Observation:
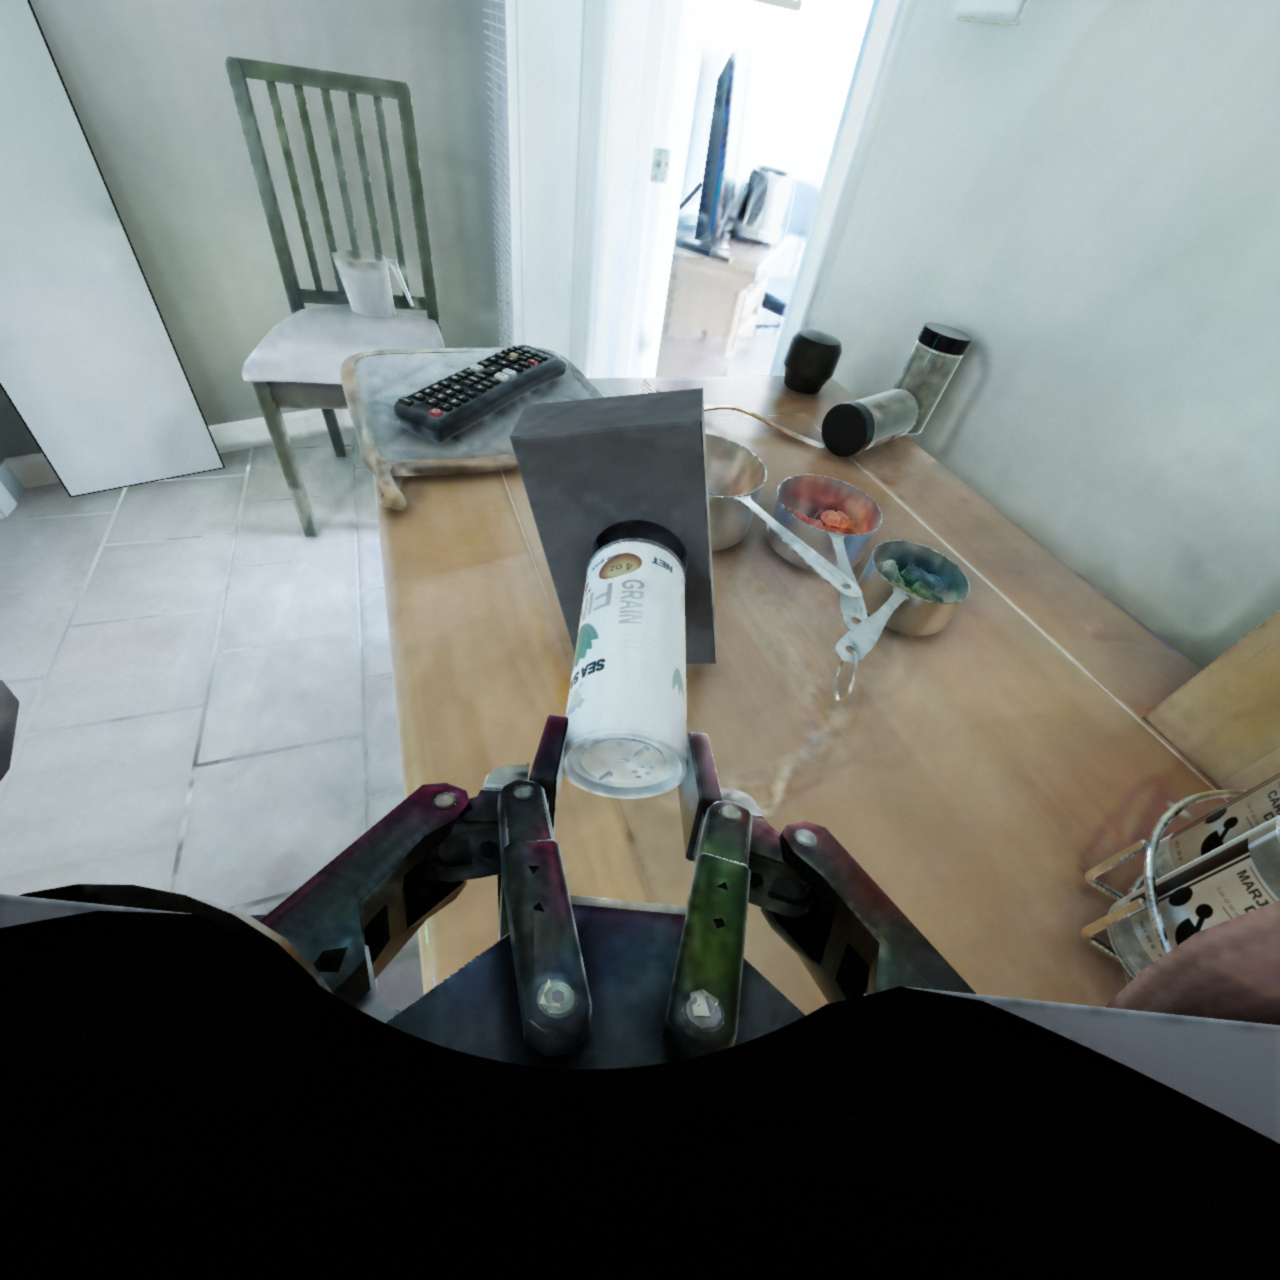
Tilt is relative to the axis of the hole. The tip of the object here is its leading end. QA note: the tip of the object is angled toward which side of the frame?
Left

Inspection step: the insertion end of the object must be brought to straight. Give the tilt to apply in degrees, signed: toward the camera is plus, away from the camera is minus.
-3°

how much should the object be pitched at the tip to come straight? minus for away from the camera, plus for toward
-3°
